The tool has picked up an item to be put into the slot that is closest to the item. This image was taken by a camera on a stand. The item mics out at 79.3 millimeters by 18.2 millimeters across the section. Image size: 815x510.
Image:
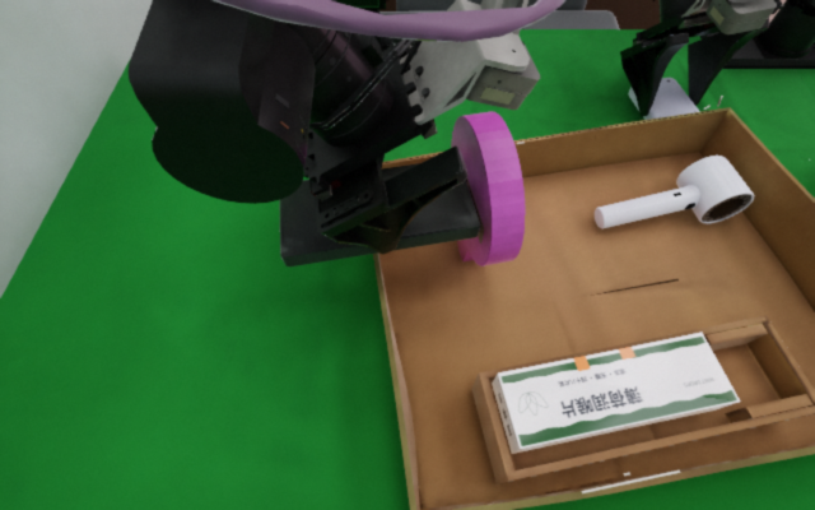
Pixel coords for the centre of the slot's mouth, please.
(468, 193)

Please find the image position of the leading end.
(468, 195)

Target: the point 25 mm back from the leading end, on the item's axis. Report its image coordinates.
(440, 200)

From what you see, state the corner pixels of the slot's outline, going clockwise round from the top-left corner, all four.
(458, 152), (481, 222), (478, 236), (456, 167)

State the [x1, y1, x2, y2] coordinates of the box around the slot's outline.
[456, 152, 481, 236]

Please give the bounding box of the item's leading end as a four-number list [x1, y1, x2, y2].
[458, 157, 481, 237]

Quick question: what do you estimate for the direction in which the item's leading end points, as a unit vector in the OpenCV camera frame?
[0.99, -0.16, 0.07]

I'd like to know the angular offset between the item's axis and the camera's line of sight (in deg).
77°

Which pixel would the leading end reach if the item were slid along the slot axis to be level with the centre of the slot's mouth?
(472, 195)

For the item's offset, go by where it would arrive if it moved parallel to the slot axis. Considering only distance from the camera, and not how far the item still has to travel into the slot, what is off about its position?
It is too close to the camera

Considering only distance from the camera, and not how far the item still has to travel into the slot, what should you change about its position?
Move it farther from the camera

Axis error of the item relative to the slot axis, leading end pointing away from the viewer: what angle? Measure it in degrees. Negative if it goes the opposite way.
0
